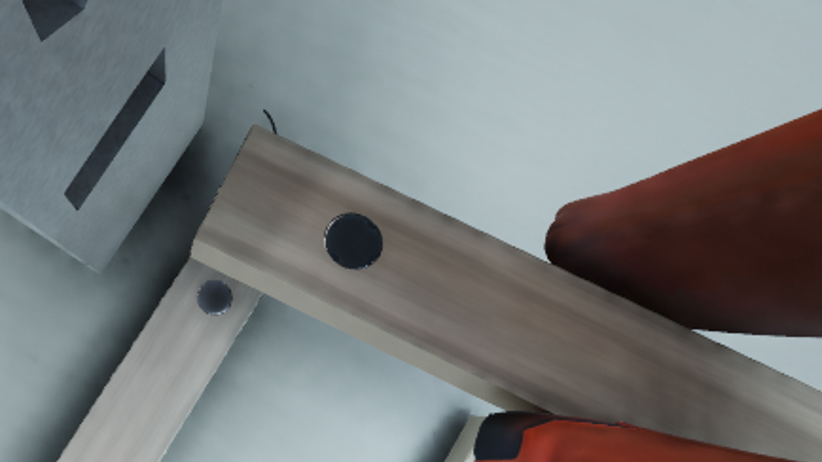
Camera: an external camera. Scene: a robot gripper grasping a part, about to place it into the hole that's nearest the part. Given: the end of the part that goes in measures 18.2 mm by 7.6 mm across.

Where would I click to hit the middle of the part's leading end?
(220, 190)
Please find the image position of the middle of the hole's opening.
(118, 133)
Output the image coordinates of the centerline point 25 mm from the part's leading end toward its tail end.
(393, 273)
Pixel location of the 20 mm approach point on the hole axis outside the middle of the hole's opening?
(247, 220)
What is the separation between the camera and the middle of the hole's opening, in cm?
8.0 cm
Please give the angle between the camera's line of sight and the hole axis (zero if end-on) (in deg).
76
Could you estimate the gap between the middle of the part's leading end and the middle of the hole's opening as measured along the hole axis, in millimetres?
14.9
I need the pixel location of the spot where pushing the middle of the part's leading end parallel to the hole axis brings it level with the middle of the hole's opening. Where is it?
(127, 128)
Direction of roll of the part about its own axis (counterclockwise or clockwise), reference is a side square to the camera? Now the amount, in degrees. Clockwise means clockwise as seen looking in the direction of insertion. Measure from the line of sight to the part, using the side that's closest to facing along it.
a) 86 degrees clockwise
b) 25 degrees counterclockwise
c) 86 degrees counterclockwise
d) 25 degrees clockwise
d
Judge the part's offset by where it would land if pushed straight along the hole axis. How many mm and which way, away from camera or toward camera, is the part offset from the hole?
2.7 mm away from the camera.
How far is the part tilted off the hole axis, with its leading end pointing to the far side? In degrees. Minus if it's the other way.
1
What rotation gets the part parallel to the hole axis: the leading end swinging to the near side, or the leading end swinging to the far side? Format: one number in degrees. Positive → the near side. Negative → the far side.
1
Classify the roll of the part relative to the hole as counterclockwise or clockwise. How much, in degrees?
11 degrees clockwise
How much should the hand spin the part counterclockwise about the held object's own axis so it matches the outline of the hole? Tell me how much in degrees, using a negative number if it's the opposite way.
11
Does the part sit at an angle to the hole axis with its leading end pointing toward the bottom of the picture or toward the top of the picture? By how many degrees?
8 degrees down
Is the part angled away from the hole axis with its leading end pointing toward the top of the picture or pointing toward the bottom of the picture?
down
